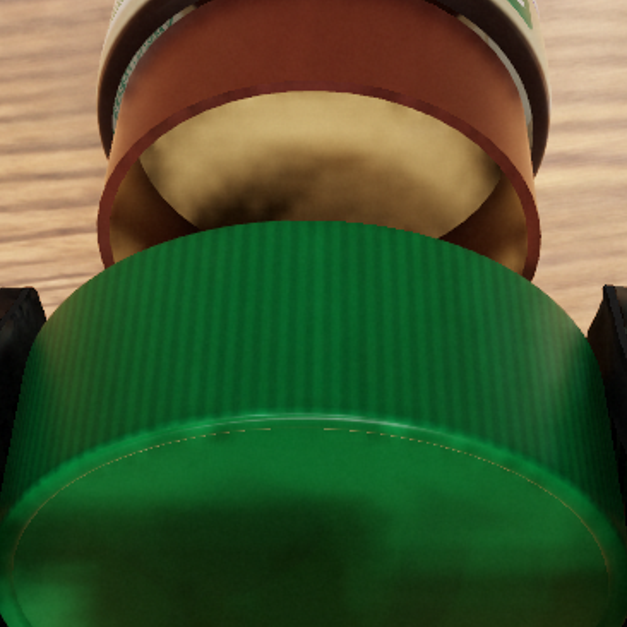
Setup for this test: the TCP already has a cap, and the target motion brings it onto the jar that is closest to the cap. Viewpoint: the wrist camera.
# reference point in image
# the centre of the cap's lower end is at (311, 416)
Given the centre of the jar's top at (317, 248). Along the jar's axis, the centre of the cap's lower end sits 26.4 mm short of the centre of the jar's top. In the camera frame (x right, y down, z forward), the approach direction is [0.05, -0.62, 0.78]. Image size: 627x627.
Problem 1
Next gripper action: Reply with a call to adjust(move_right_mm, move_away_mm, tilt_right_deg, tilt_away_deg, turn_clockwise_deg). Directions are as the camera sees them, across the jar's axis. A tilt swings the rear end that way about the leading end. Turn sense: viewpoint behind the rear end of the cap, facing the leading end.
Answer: adjust(-0.1, 0.0, -1, -1, 0)
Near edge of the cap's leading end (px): (319, 218)
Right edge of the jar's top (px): (541, 257)
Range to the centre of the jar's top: 17.9 cm
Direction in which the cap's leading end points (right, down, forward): [0.03, -0.63, 0.77]
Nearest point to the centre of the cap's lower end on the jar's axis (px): (311, 416)
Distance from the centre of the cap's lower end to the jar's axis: 0 mm
